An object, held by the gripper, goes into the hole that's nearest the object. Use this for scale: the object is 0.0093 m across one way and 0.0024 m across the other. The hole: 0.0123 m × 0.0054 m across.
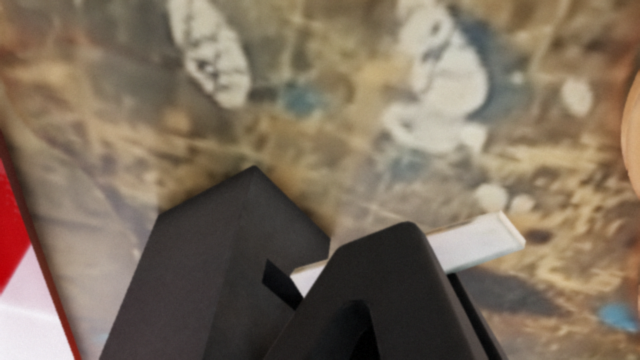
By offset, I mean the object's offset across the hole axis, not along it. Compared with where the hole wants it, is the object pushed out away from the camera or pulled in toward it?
Pulled in
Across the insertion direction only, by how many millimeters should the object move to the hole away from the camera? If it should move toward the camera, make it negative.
+1.3 mm
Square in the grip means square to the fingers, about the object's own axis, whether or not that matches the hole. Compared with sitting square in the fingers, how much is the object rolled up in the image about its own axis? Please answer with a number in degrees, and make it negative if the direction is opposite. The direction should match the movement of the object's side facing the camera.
23.1
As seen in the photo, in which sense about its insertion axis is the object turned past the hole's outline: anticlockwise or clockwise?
clockwise
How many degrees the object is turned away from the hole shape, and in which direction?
22.6° clockwise
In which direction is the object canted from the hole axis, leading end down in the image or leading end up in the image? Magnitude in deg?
up, 2.1°
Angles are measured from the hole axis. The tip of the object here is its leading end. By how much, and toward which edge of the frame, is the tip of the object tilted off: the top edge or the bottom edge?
2.1° toward the top edge
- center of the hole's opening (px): x=286, y=289
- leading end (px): x=306, y=294
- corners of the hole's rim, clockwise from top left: x=267, y=258, x=309, y=295, x=306, y=320, x=261, y=282
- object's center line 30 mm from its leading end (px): x=466, y=243
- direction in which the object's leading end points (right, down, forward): [-0.80, 0.34, 0.50]
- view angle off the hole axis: 54.8°
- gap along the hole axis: 4.3 mm
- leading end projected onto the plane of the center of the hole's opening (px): x=286, y=301
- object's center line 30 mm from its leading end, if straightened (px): x=464, y=235
